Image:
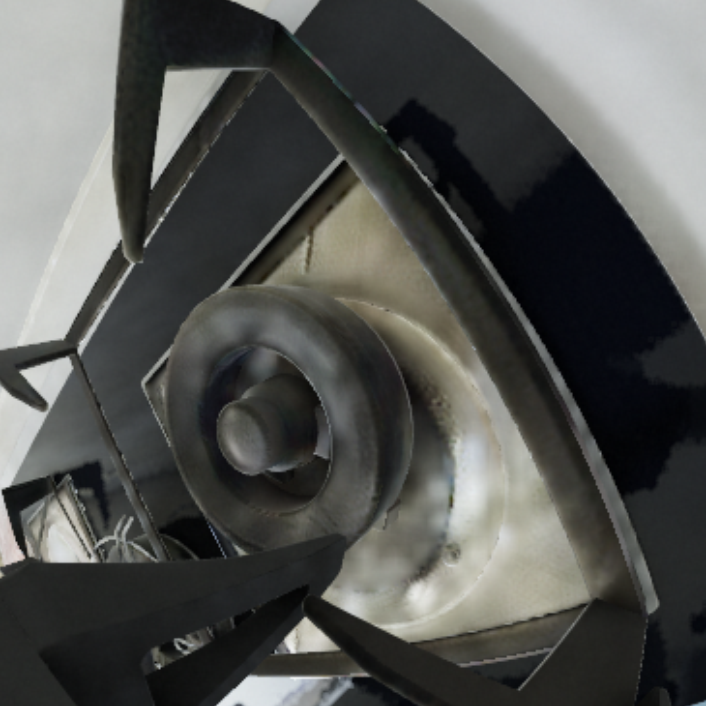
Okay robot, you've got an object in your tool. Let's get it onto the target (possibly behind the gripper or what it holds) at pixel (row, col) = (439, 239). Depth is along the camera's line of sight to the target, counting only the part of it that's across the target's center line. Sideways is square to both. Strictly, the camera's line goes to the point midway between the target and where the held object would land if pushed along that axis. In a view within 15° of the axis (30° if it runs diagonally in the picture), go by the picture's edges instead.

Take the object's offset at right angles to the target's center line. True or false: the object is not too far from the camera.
True
